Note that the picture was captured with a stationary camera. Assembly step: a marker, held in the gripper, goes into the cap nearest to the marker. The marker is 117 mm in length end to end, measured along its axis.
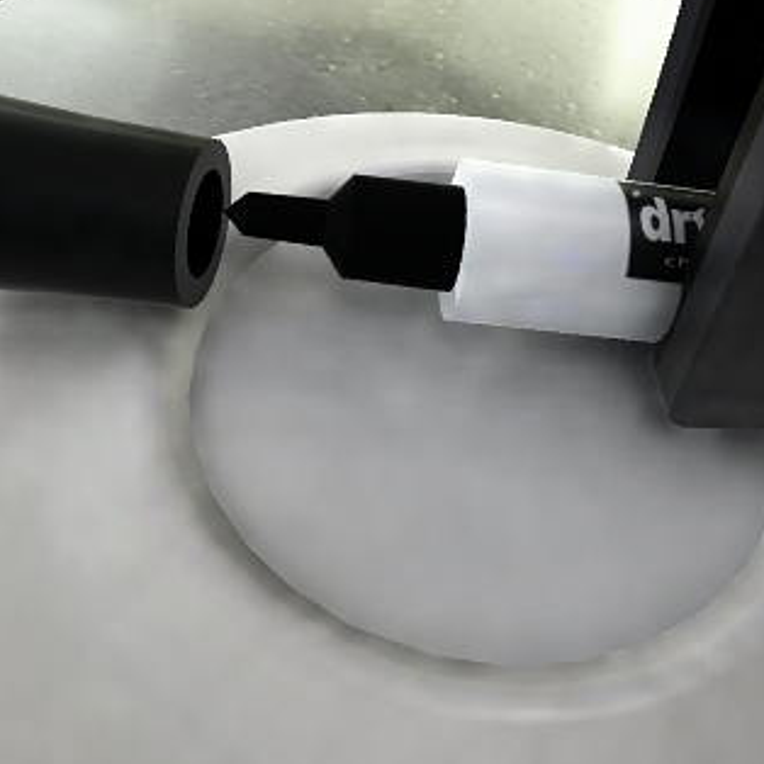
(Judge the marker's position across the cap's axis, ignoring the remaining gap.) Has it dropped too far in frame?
No

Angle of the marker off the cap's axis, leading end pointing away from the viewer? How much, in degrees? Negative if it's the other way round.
-9

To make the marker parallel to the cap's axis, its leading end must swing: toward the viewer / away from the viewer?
Away

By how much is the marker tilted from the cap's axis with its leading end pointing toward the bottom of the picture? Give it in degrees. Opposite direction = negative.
2

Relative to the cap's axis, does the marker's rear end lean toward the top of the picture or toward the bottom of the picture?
Up

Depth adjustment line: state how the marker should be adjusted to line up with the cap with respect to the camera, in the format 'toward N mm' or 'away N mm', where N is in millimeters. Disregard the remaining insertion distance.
away 6 mm

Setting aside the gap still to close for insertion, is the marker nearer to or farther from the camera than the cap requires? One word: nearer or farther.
nearer

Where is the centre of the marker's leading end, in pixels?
(222, 210)

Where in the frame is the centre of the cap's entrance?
(206, 223)

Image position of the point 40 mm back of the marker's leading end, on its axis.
(644, 261)

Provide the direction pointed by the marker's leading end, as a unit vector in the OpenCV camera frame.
[-0.97, -0.12, -0.19]

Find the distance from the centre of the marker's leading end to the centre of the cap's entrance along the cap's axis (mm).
3 mm

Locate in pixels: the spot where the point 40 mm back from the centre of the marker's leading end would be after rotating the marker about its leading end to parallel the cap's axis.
(667, 276)

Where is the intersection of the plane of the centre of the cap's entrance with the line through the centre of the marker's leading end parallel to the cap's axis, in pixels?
(189, 205)

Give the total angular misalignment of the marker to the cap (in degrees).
10°
